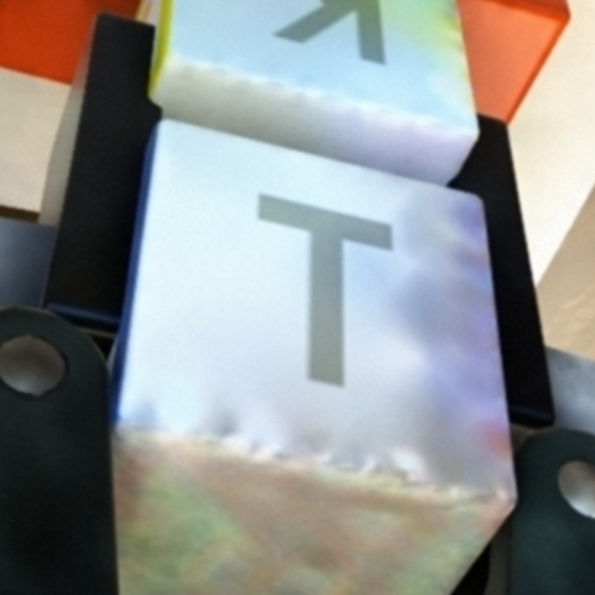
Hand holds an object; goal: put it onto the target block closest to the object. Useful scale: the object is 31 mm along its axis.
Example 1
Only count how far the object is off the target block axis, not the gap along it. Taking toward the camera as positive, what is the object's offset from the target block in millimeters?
-2 mm
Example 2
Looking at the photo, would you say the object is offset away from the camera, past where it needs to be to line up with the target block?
Yes
